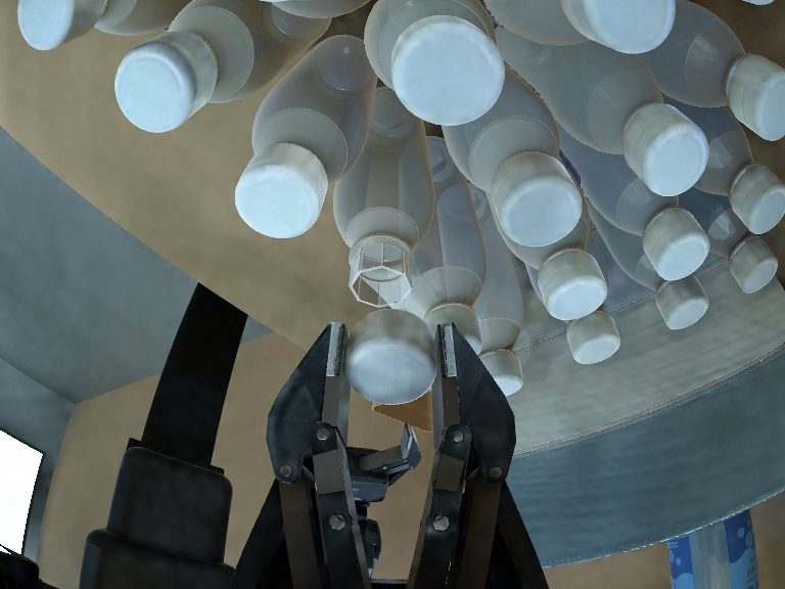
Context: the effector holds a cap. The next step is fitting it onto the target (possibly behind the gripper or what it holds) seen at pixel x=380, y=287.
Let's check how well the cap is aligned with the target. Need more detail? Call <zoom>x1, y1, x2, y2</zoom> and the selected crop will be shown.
<zoom>270, 230, 490, 450</zoom>
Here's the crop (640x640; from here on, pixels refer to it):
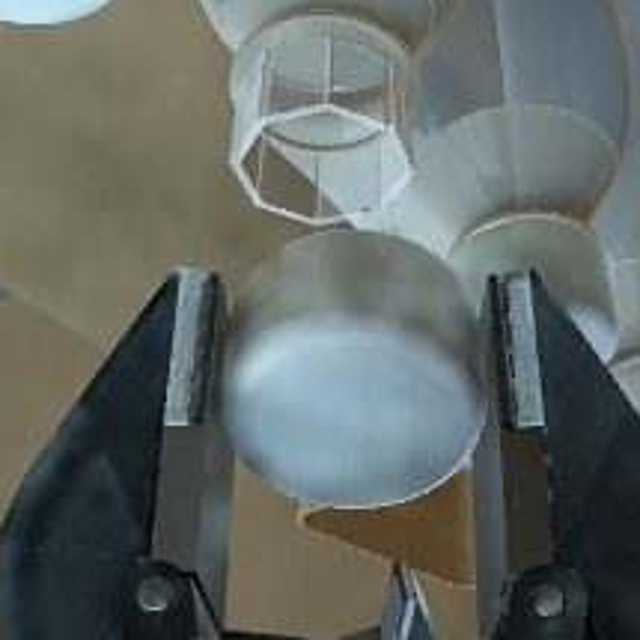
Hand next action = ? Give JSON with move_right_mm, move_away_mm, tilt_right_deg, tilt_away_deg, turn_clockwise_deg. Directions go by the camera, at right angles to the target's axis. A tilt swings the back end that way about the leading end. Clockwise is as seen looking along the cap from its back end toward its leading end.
{"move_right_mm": -5.2, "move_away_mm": 0.1, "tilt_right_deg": 0, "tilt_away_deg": 19, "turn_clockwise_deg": 0}
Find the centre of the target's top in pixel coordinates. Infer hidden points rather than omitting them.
[321, 168]
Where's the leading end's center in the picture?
[354, 331]
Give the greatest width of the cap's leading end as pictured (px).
247 px
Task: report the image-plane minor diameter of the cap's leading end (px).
195 px
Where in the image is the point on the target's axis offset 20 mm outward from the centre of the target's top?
[316, 279]
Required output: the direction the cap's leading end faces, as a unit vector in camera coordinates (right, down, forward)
[0.01, -0.50, 0.87]
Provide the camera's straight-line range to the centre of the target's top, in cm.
15.5 cm
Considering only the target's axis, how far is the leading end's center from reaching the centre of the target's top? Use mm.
28 mm
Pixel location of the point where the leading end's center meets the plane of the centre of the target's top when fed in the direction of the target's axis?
[356, 169]
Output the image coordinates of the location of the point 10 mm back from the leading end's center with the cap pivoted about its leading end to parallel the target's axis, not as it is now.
[353, 398]
